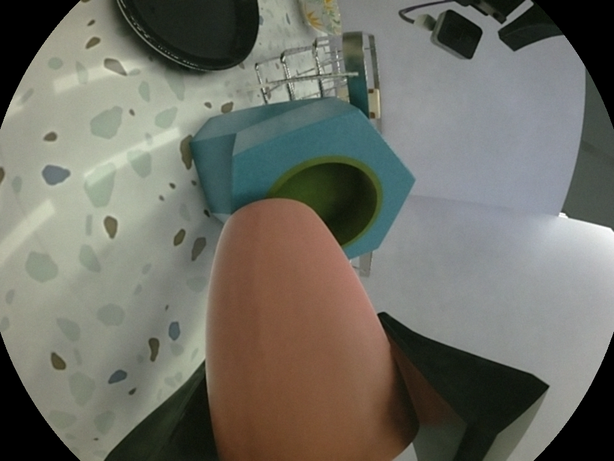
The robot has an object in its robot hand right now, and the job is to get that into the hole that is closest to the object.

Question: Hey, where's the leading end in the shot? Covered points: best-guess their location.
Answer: (271, 231)
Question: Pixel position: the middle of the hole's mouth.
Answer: (325, 214)
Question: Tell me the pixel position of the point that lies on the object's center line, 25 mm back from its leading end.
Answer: (278, 273)
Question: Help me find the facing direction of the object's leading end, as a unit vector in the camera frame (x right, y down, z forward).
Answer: [-0.23, -0.79, 0.57]
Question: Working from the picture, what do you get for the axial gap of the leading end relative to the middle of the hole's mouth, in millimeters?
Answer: 6 mm
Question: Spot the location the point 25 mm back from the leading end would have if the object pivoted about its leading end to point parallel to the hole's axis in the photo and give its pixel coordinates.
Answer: (276, 268)
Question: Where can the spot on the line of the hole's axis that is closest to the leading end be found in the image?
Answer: (328, 221)
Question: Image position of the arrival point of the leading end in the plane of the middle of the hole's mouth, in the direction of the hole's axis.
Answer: (269, 223)
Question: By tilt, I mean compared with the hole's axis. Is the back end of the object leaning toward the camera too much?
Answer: No
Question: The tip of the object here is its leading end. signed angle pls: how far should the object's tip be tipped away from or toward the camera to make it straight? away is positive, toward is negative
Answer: +10.6°
